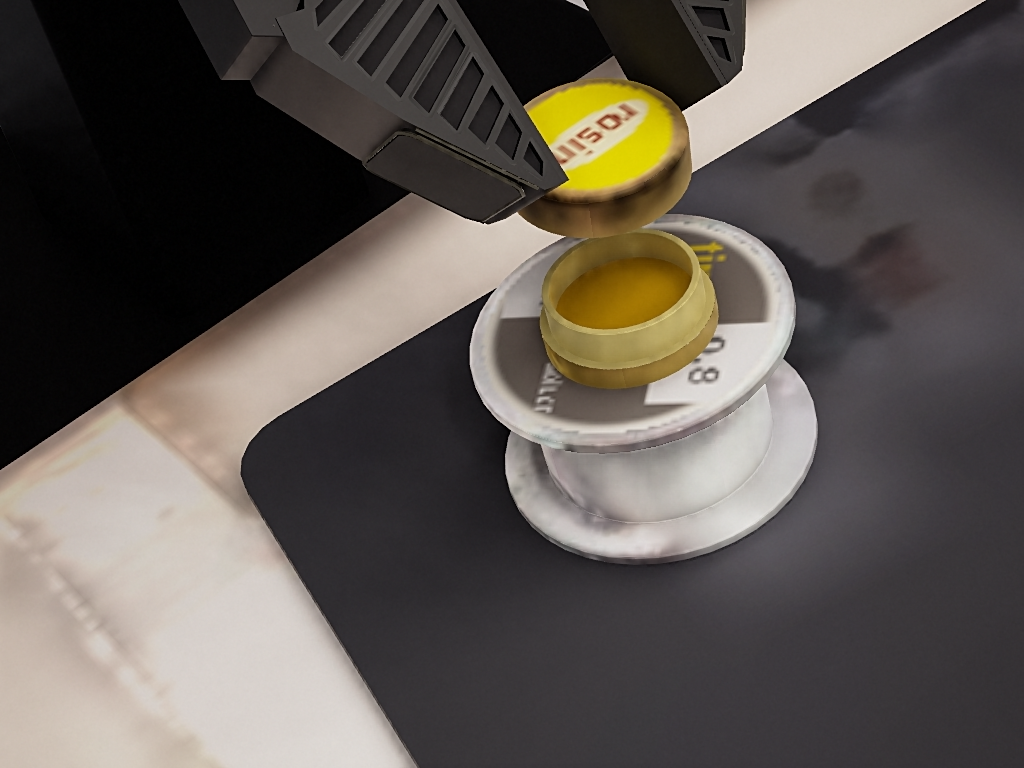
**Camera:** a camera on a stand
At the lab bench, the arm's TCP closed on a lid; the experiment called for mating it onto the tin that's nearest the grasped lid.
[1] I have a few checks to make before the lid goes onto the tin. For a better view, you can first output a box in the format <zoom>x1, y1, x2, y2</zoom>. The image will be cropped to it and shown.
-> <zoom>440, 70, 760, 390</zoom>
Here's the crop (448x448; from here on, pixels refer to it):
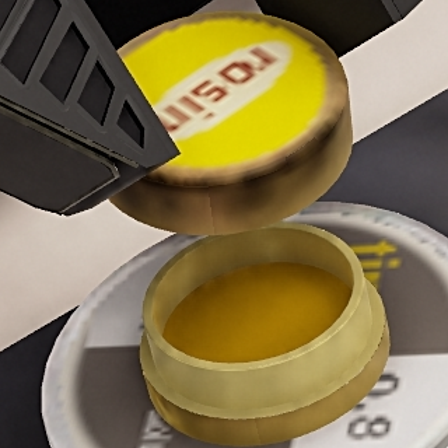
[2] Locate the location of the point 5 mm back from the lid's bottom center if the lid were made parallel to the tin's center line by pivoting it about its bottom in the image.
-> [213, 109]
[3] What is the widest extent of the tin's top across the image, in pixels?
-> 225 px
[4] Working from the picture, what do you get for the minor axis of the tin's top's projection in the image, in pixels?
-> 143 px
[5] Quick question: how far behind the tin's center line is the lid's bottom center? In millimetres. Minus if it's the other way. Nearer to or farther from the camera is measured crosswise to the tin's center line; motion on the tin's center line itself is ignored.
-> +0.5
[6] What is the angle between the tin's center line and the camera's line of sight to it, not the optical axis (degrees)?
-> 50 degrees
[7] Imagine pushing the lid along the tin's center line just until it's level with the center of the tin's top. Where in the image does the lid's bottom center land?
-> [255, 289]
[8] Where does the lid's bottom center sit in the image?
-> [221, 144]
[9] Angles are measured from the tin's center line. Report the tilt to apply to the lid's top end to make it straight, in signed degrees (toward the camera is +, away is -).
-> -5°
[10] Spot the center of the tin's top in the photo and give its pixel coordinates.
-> [252, 293]
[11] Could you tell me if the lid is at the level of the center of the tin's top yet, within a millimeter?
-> no
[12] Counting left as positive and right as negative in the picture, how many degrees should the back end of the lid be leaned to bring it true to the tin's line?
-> 4°
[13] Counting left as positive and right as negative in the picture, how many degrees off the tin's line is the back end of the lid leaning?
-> -4°
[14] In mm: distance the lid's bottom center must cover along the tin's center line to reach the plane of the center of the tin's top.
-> 22.0 mm
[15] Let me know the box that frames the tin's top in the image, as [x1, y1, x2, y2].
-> [142, 220, 362, 369]
